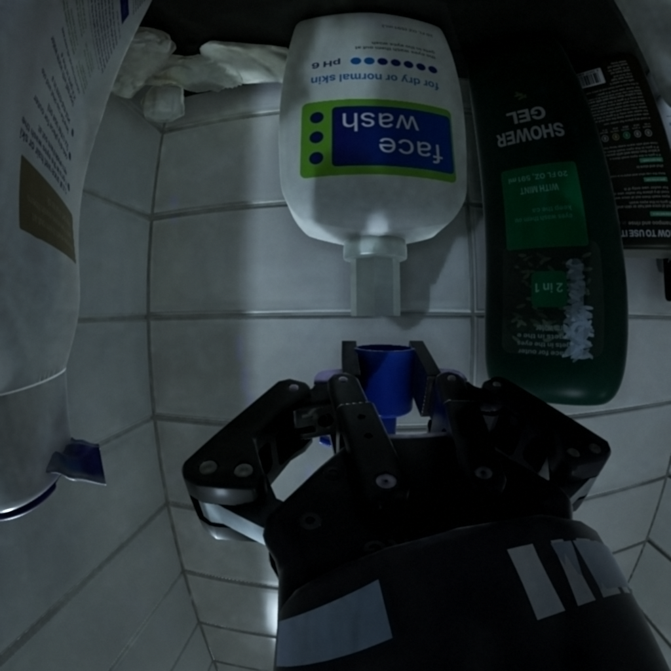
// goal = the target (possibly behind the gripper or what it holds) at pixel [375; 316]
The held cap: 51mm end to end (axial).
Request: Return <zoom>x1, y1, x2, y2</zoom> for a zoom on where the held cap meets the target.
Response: <zoom>320, 270, 490, 440</zoom>
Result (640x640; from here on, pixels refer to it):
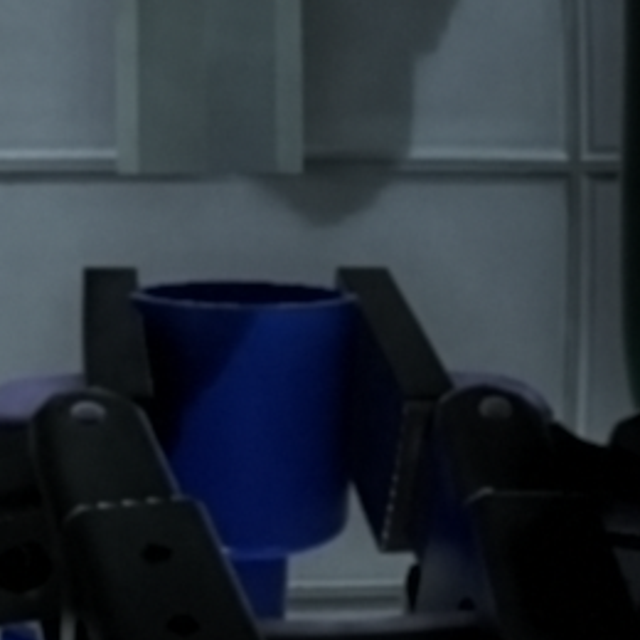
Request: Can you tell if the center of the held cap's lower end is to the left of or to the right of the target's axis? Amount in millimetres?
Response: Right, 4.3 mm
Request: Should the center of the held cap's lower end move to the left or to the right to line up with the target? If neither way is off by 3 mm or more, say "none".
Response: Left
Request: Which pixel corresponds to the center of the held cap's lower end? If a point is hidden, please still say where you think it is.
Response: [242, 292]
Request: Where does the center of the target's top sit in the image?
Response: [209, 173]
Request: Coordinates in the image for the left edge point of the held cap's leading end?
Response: [123, 290]
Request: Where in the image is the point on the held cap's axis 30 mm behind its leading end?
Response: [237, 519]
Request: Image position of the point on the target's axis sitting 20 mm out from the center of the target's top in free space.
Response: [209, 321]
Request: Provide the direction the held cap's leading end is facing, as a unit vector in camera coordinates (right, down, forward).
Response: [0.00, -1.00, -0.08]
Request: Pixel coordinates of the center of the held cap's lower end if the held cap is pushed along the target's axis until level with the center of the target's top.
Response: [242, 173]
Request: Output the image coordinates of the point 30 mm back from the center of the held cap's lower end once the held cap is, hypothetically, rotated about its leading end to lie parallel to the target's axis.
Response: [240, 520]
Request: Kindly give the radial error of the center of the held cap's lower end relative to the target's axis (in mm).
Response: 10.8 mm
